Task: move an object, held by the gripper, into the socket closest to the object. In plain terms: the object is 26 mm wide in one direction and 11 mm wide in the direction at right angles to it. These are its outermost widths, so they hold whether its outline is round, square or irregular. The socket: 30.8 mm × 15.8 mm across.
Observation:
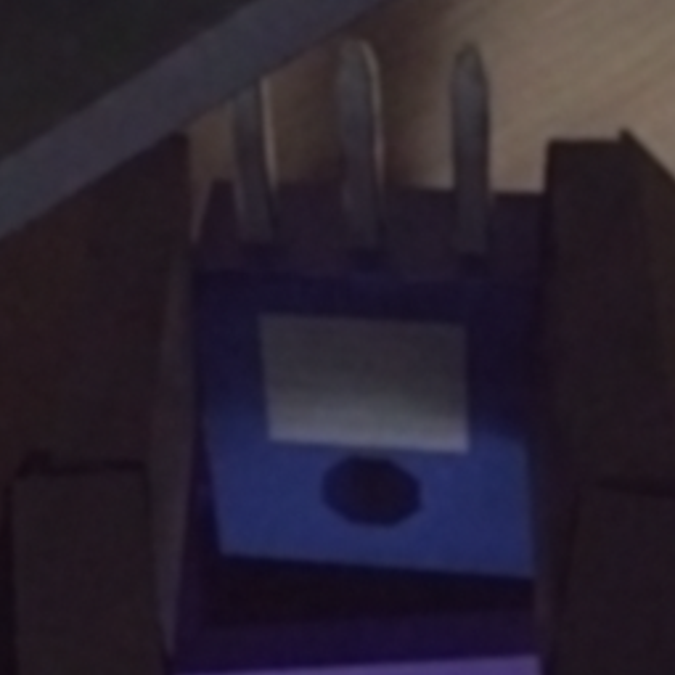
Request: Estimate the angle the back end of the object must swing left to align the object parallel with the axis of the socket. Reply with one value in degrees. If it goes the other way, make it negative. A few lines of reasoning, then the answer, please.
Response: Leading end at (382, 518)
50 mm back along its center line: (356, 34)
If it were straight, that would be at (364, 47)
The difference has a component of 7.2 px left
At about 14.34 px/mm, that's 7.2 / 14.34 = 0.5 mm
Its back end leans asin(0.5 / 50) = 1° that way, so its leading end points right
=> -1
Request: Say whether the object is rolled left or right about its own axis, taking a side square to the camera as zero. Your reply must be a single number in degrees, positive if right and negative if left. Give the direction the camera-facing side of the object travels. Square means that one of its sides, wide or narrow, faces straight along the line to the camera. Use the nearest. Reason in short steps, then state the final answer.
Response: Across its leading end, its midline runs from (229, 507) to (540, 529)
Square to the camera, that would run from (227, 524) to (540, 512)
So it's rolled about 9° left
=> -9
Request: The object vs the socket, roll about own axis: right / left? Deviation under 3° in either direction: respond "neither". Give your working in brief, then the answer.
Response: Across its leading end, its midline runs from (229, 507) to (540, 529)
Matched to the socket, that would run from (227, 529) to (539, 507)
So it's rolled about 11° left
=> left
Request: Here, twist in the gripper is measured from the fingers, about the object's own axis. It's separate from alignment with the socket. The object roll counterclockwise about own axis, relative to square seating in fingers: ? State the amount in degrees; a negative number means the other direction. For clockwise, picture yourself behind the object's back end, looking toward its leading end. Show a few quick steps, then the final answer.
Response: Across its leading end, its midline runs from (229, 507) to (540, 529)
Square in the fingers, that would run from (227, 519) to (540, 517)
So it's rolled about 6° clockwise
=> -6
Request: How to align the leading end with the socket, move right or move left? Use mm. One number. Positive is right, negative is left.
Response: -0.2
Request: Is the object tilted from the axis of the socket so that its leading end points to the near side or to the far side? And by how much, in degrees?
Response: near side, 2°
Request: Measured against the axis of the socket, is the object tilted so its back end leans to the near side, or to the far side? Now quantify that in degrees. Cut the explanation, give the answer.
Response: far side, 2°
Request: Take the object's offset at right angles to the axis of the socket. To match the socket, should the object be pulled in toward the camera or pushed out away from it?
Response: Pulled in
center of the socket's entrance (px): (381, 543)
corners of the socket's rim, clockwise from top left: (195, 486), (555, 462), (581, 606), (200, 629)
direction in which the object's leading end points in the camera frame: [0.13, 0.75, 0.65]
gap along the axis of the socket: 1.0 mm
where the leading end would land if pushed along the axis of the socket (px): (382, 526)
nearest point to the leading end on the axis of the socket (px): (381, 536)
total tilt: 2°
